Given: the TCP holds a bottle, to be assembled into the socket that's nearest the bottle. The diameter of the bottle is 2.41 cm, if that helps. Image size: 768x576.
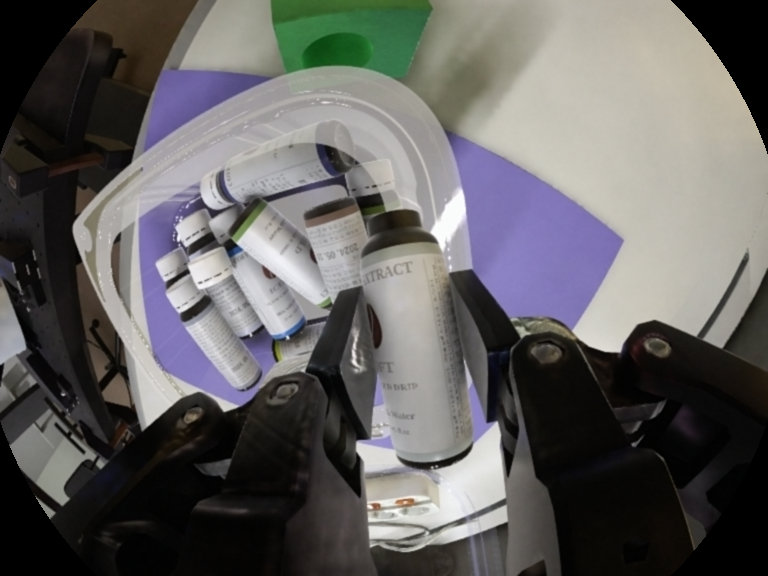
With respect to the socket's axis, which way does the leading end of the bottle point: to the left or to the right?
Right
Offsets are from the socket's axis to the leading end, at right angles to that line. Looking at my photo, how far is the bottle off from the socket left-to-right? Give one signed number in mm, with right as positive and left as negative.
+4.6 mm
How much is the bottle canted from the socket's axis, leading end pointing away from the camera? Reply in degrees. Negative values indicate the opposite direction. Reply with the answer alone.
14.1
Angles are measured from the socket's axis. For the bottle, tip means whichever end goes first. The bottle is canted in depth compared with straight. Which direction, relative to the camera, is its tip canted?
Away from the camera
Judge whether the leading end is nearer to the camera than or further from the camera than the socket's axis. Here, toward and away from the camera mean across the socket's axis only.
Further
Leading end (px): (393, 220)
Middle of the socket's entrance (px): (337, 56)
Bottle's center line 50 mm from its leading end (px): (425, 390)
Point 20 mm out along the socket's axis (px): (347, 100)
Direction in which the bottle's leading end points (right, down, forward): [-0.18, -0.98, 0.12]
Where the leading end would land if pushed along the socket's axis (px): (351, 57)
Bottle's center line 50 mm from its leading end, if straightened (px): (427, 375)
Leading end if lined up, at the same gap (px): (377, 223)
